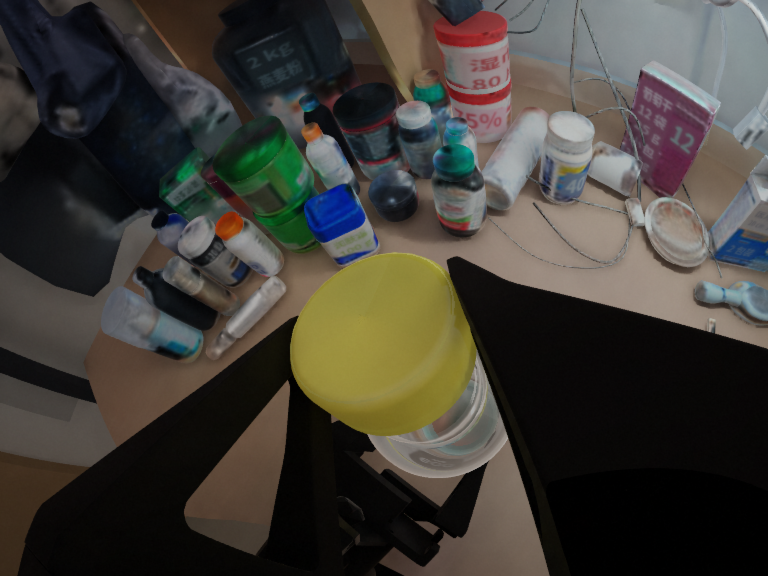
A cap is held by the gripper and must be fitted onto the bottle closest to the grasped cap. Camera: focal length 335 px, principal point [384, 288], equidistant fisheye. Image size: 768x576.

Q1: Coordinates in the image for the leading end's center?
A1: [395, 358]
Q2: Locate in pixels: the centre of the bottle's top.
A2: [414, 378]
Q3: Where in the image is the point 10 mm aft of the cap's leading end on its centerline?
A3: [379, 337]
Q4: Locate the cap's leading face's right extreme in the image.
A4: [477, 345]
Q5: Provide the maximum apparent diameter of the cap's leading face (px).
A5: 163
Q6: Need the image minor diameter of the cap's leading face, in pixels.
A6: 131
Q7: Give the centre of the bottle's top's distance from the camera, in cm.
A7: 9.6 cm
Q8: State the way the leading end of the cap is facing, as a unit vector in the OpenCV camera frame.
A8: [0.39, 0.63, 0.67]
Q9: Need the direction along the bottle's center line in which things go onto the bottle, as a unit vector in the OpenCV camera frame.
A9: [0.28, 0.41, 0.87]
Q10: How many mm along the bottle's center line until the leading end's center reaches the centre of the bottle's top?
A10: Unclear from nearly end-on: roughly 4 to 15 mm. A side view would settle it.
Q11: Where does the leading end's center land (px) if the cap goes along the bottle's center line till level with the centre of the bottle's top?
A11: [406, 367]
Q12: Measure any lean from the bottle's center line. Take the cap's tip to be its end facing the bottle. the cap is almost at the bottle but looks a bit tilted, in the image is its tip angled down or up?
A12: its tip is angled down.
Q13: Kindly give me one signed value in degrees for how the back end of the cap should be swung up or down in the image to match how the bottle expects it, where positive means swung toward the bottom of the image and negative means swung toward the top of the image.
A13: +16.5°
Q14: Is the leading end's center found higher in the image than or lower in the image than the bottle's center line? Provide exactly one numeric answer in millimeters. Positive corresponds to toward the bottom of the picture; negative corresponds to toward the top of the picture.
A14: -3.4
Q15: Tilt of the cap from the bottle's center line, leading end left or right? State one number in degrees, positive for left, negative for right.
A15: -7.6
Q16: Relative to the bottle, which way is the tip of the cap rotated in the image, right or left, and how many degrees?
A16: Right, 7.6 degrees
